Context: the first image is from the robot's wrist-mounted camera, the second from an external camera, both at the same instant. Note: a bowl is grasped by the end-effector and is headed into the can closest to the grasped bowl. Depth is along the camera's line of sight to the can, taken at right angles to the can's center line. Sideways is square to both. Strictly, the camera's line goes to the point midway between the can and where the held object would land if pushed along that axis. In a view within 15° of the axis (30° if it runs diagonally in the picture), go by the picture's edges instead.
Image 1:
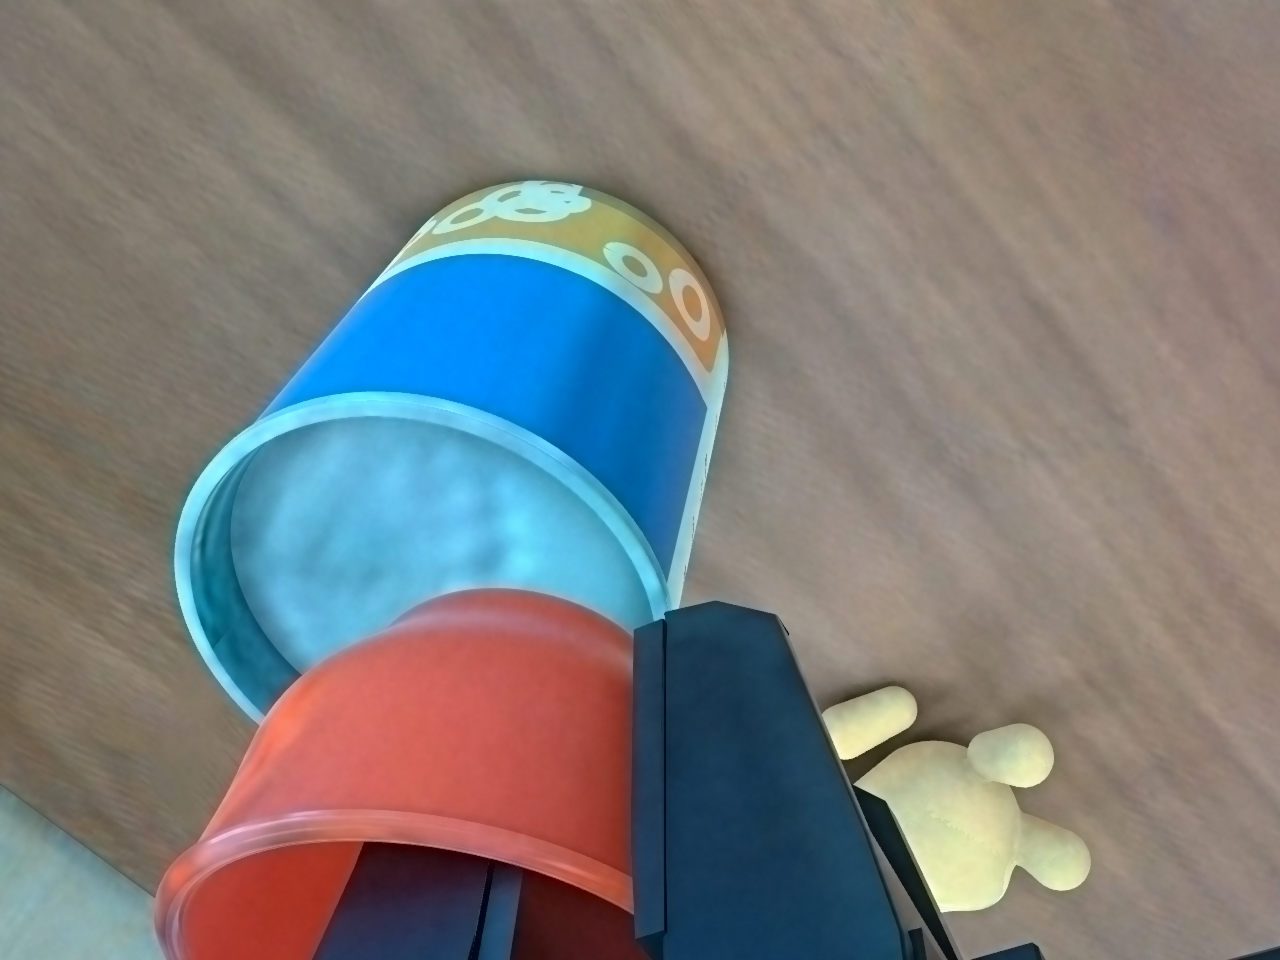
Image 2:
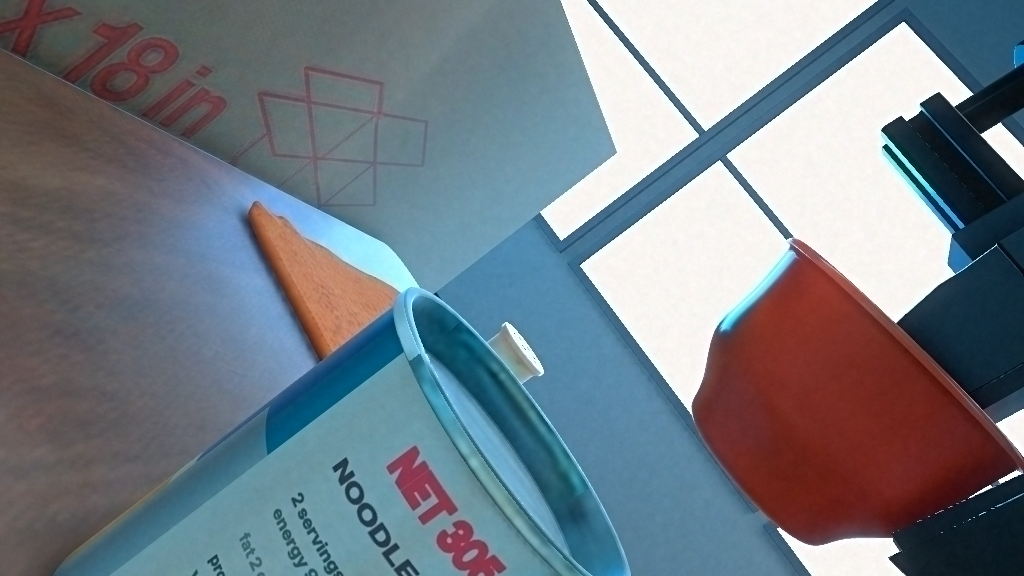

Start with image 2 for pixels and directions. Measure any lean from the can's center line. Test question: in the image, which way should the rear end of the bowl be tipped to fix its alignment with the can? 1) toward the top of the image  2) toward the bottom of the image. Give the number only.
2
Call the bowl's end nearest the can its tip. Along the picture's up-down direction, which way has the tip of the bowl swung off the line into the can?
Downward
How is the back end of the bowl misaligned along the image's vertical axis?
Tilted up
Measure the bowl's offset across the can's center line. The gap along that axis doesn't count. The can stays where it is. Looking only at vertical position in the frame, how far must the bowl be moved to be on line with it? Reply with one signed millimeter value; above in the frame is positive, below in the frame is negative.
+27.3 mm
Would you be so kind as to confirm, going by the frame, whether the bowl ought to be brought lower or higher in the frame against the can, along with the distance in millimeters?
Higher, 27.3 mm
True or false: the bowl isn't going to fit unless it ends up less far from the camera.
False
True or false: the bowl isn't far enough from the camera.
True
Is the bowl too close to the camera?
Yes.
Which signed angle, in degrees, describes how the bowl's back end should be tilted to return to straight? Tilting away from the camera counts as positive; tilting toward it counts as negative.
+8°
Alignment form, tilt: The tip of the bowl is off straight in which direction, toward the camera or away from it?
The tip is off straight by 8° away from the camera.
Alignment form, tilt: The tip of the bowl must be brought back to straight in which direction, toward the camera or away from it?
The tip must be brought back 8° toward the camera.
